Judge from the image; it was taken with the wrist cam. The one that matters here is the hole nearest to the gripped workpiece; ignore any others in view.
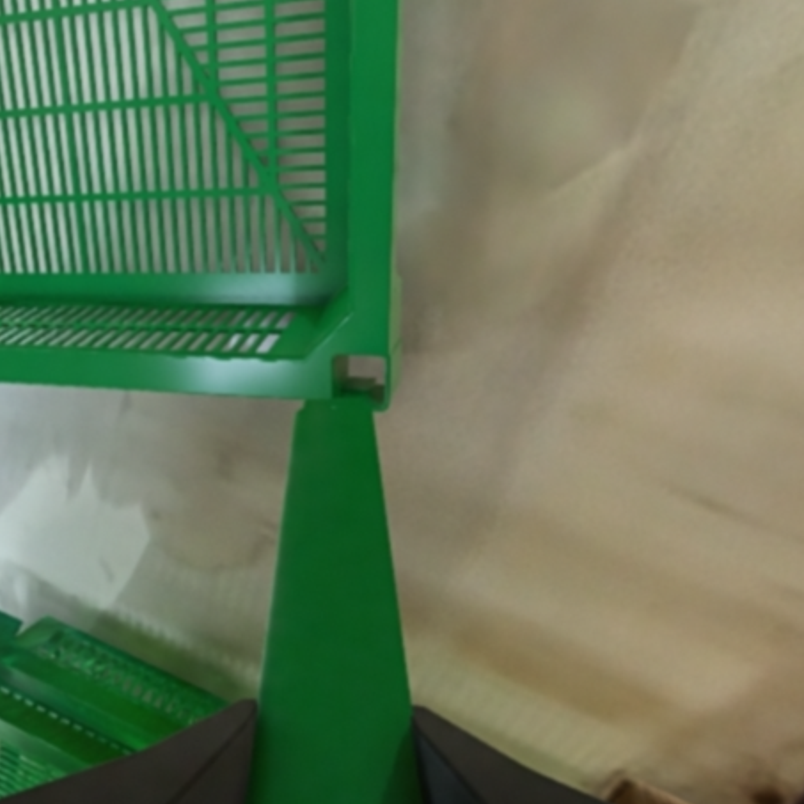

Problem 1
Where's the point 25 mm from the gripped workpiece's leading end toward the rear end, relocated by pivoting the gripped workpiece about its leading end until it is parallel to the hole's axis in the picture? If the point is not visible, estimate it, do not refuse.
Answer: (310, 459)
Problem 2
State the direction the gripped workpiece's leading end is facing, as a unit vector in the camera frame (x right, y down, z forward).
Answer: [0.11, -0.40, 0.91]
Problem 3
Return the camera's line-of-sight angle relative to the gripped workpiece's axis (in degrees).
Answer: 22.3
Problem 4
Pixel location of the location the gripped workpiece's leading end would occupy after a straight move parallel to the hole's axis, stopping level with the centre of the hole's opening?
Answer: (357, 389)
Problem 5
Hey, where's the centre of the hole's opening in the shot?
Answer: (358, 381)
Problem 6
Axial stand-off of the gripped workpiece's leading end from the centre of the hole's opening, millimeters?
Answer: 35.3 mm
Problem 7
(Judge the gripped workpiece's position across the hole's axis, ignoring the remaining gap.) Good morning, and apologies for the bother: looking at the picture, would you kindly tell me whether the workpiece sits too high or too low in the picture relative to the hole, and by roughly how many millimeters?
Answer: Too low, by 2.5 mm
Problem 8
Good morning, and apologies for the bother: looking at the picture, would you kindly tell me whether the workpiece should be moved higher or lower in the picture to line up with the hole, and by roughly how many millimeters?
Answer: Higher, by 2.5 mm
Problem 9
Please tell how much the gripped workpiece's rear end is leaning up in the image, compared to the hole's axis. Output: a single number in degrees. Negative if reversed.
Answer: -2.8
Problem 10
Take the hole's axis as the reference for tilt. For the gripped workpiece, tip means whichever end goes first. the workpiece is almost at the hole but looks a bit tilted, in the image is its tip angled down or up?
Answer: its tip is angled up.
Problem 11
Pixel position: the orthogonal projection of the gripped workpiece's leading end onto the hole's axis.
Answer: (334, 416)
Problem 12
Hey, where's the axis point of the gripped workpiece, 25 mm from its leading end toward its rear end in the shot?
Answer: (333, 466)
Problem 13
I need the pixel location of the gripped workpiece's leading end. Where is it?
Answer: (333, 425)
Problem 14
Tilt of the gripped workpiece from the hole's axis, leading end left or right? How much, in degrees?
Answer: 12.1° left
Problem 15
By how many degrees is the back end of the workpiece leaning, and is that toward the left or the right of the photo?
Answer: 12.1°, toward the right.
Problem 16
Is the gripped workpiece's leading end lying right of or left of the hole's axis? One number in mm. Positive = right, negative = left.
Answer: -0.2
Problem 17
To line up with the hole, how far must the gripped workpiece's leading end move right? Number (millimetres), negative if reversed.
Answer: +0.2
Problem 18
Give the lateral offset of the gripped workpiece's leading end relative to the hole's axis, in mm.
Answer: 2.5
